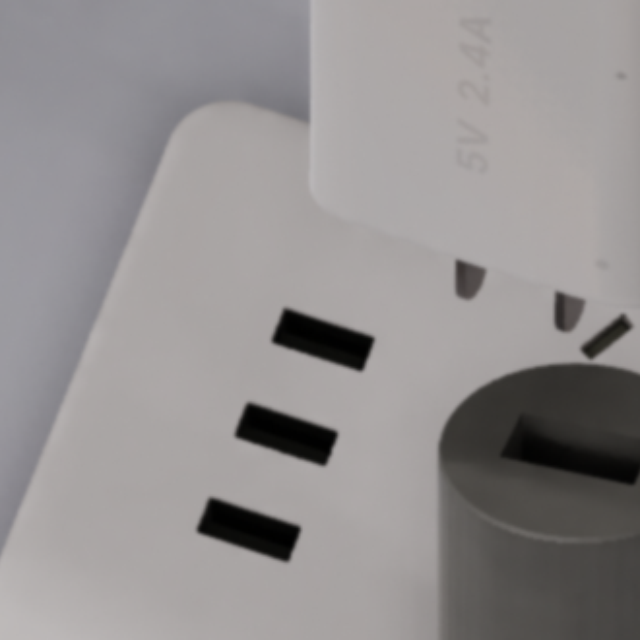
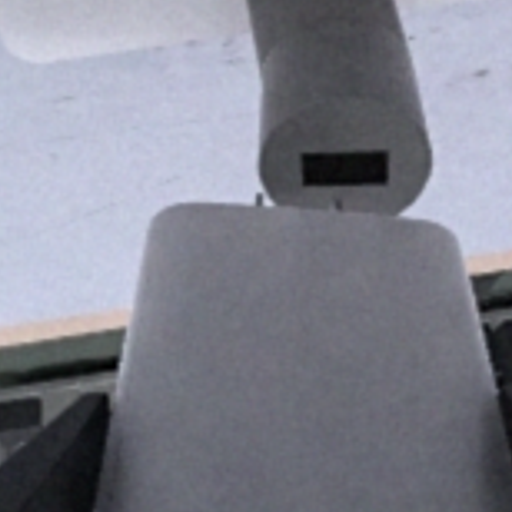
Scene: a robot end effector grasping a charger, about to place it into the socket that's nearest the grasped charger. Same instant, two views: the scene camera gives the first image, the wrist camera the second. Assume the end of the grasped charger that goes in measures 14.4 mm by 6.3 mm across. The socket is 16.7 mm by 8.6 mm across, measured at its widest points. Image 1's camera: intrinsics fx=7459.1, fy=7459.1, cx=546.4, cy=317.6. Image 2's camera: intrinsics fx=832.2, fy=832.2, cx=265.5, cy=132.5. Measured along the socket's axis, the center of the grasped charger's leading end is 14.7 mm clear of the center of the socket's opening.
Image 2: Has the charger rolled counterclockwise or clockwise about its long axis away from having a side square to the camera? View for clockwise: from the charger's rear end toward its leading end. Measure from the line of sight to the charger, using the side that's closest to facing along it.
Clockwise
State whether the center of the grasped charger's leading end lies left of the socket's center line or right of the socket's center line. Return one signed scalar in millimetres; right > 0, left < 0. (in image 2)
-8.9
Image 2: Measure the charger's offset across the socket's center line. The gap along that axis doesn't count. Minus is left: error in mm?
-8.9 mm
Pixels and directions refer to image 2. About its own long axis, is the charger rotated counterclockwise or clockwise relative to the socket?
Clockwise
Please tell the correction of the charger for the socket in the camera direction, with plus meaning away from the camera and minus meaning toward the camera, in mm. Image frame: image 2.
+5.5 mm
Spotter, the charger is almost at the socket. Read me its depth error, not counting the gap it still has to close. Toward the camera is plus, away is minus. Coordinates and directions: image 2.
+5.5 mm
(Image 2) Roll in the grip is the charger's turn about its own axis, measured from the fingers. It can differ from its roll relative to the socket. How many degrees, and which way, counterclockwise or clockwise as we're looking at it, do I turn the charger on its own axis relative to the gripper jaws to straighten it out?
8 degrees counterclockwise
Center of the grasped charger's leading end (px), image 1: (520, 310)
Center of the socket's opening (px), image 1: (577, 449)
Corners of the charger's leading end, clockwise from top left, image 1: (476, 280), (584, 316), (564, 340), (456, 304)
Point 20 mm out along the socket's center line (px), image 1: (579, 317)
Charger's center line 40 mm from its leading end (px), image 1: (528, 39)
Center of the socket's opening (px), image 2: (344, 169)
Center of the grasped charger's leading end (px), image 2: (296, 202)
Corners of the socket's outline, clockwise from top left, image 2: (300, 152), (389, 150), (388, 185), (301, 187)
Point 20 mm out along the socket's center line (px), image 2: (350, 244)
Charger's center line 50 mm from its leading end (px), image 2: (303, 472)
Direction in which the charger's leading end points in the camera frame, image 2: [0.01, -0.61, 0.79]
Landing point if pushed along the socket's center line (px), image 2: (296, 148)
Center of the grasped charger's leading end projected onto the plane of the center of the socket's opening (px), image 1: (518, 406)
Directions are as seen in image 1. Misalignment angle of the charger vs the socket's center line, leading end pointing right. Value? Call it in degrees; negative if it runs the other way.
-1
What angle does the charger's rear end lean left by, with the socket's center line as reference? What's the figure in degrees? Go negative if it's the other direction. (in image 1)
-1
